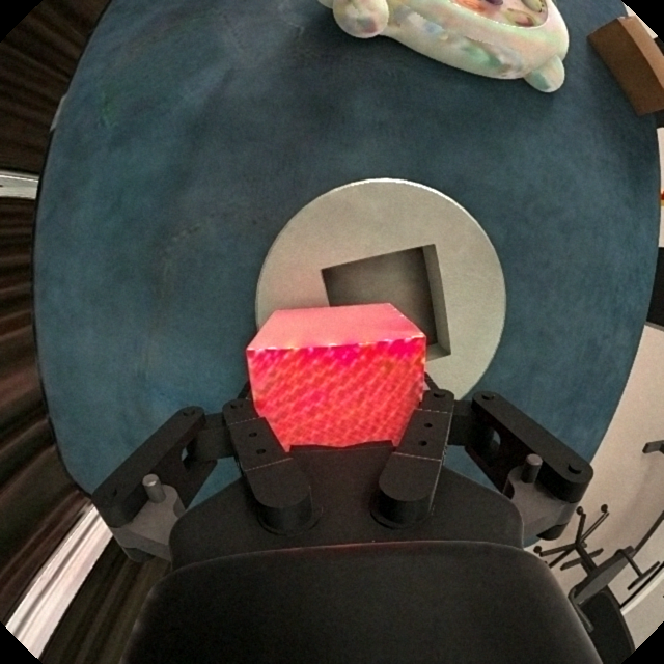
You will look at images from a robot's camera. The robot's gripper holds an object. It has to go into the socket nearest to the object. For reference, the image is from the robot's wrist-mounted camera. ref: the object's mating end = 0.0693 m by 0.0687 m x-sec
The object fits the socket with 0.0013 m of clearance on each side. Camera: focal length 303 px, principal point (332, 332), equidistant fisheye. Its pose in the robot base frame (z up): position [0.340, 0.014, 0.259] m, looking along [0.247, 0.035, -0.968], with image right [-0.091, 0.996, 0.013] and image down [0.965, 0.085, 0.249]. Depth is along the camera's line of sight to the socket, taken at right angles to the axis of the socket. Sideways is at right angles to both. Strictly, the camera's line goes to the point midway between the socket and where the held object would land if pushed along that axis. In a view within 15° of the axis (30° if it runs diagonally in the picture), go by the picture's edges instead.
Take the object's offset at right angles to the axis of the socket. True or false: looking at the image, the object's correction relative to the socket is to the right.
True
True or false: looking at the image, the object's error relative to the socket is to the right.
False
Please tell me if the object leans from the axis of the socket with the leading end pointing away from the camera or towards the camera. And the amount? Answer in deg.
0°
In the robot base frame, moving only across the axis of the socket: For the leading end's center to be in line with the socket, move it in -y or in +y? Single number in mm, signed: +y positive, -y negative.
30
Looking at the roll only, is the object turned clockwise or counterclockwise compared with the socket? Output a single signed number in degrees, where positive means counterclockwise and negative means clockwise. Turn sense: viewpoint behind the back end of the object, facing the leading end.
-10
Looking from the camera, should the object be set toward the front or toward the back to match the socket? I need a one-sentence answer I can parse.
It should be set toward the front.
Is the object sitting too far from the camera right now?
Yes
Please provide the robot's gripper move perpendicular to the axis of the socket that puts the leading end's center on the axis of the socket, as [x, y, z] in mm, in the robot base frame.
[-32.3, 30.2, 0.0]
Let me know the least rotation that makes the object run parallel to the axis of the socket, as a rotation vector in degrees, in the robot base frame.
[0, -1, 0]
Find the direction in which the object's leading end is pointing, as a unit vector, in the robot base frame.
[-0.01, 0.00, -1.00]
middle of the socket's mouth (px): (390, 314)
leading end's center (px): (335, 362)
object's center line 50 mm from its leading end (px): (337, 401)
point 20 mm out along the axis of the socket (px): (398, 321)
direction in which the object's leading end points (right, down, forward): [-0.01, -0.26, 0.97]
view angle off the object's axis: 21°
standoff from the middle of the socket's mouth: 1 mm
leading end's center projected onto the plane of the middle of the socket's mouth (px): (335, 361)
